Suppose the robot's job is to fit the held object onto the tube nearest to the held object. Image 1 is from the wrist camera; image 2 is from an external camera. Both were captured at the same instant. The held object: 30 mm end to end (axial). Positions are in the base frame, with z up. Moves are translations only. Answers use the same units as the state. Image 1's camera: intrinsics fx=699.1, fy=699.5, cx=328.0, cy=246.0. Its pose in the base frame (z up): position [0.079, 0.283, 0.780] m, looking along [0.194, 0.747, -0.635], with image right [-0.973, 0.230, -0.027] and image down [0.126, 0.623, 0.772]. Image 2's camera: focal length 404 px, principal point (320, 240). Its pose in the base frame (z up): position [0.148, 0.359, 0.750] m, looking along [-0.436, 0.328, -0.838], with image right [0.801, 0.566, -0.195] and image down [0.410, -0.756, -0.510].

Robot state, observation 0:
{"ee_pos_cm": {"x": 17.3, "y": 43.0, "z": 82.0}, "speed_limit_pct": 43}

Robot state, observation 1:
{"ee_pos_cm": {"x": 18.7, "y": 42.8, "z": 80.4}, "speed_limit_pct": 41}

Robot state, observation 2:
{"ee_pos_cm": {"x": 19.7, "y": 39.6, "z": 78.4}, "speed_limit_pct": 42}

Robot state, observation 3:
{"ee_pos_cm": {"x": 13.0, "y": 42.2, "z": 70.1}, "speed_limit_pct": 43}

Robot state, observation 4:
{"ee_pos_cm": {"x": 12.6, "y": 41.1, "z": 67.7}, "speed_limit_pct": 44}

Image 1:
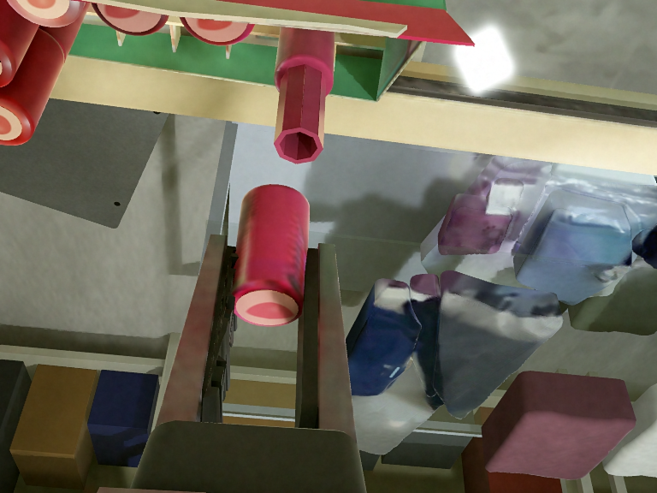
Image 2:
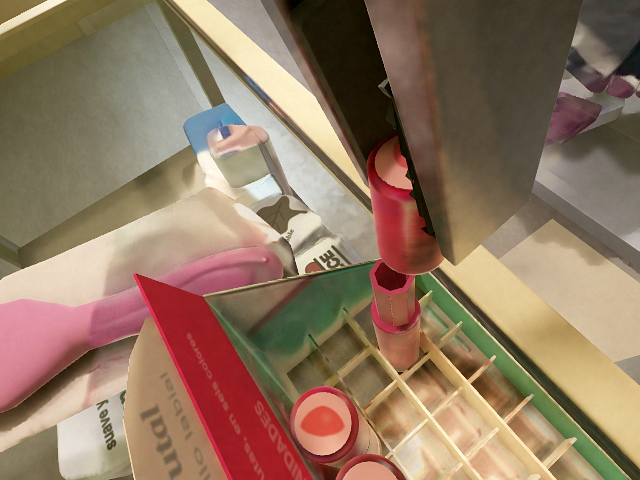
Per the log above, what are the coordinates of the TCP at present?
{"x": 12.6, "y": 41.1, "z": 67.7}
